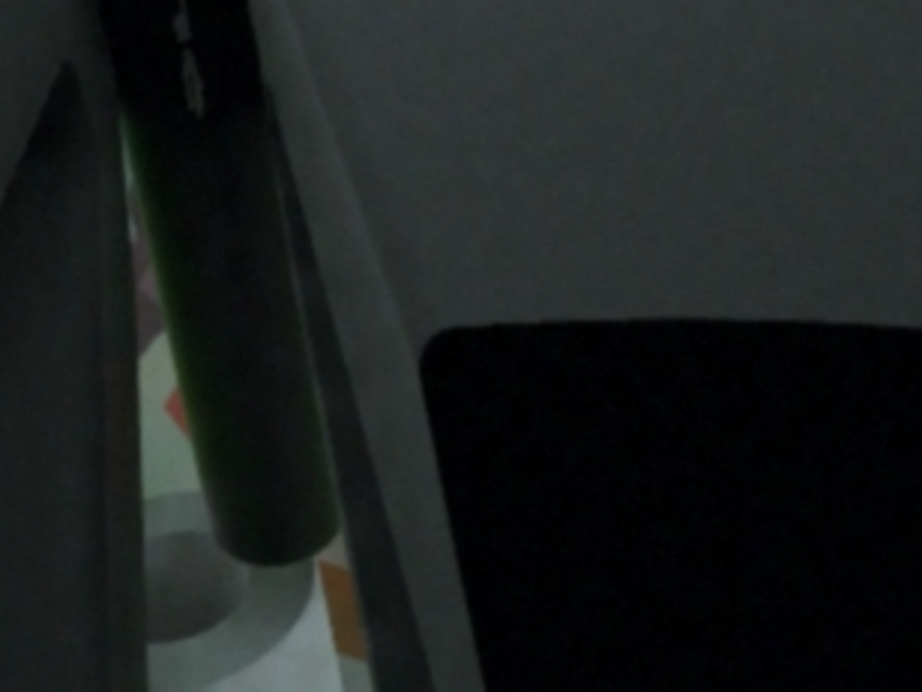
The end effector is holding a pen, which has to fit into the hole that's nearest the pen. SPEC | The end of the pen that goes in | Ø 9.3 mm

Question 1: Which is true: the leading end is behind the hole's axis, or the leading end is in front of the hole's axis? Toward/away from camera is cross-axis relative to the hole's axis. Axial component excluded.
in front
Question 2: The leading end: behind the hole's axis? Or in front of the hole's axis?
in front
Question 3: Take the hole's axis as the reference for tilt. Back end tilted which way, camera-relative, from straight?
Toward the camera.
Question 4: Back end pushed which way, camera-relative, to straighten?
Away from the camera.
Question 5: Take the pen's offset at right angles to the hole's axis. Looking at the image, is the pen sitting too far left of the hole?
No
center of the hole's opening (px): [171, 584]
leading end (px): [278, 521]
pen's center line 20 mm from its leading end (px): [235, 288]
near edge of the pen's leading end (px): [292, 572]
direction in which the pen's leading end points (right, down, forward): [0.16, 0.81, 0.56]
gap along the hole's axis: 5.0 mm
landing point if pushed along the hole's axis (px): [289, 576]
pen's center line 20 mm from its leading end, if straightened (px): [226, 272]
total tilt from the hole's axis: 6 deg
